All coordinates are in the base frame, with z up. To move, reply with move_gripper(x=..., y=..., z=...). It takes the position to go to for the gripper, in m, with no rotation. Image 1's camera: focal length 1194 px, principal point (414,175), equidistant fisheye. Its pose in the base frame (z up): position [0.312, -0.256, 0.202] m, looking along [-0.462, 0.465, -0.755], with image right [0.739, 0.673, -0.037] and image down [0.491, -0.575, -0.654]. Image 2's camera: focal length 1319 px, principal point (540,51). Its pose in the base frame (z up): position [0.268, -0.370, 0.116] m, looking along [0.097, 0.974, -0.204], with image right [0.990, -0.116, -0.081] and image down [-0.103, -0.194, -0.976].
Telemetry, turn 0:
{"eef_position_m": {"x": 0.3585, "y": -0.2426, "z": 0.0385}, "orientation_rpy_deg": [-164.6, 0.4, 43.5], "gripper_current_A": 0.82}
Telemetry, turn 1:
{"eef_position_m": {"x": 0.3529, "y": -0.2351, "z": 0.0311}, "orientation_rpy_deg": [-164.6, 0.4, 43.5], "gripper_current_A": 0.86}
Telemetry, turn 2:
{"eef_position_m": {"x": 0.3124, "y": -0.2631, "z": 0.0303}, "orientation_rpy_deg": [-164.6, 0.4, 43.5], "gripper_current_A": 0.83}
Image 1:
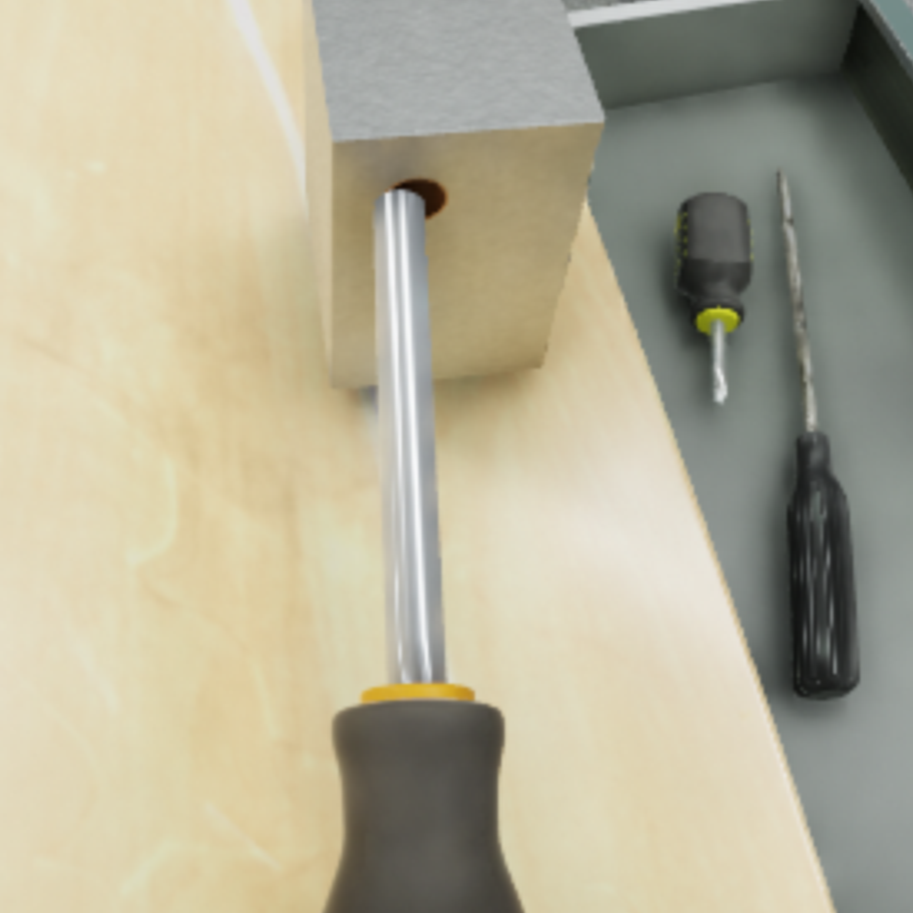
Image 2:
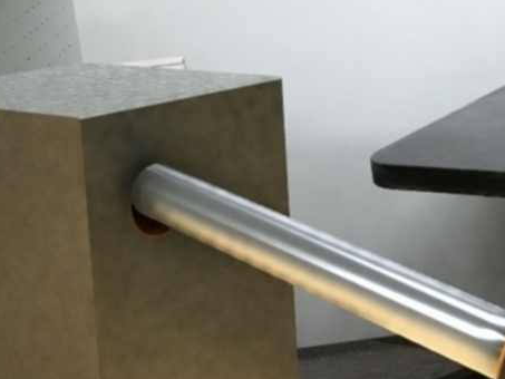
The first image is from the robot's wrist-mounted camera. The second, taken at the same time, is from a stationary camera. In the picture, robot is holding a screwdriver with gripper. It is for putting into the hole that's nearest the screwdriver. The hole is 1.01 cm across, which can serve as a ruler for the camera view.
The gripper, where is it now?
{"x": 0.3124, "y": -0.2631, "z": 0.0303}

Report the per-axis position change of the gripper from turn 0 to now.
{"x": -0.0461, "y": -0.0205, "z": -0.0082}

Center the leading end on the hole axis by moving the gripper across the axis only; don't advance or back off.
move_gripper(x=0.3141, y=-0.2610, z=0.0269)

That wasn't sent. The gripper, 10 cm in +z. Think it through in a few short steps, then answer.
Now at {"x": 0.3124, "y": -0.2631, "z": 0.0303}
Move by {"x": 0.0000, "y": 0.0000, "z": 0.1000}
x: 0.3124 + 0.0000 = 0.3124
y: -0.2631 + 0.0000 = -0.2631
z: 0.0303 + 0.1000 = 0.1303
=> move_gripper(x=0.3124, y=-0.2631, z=0.1303)
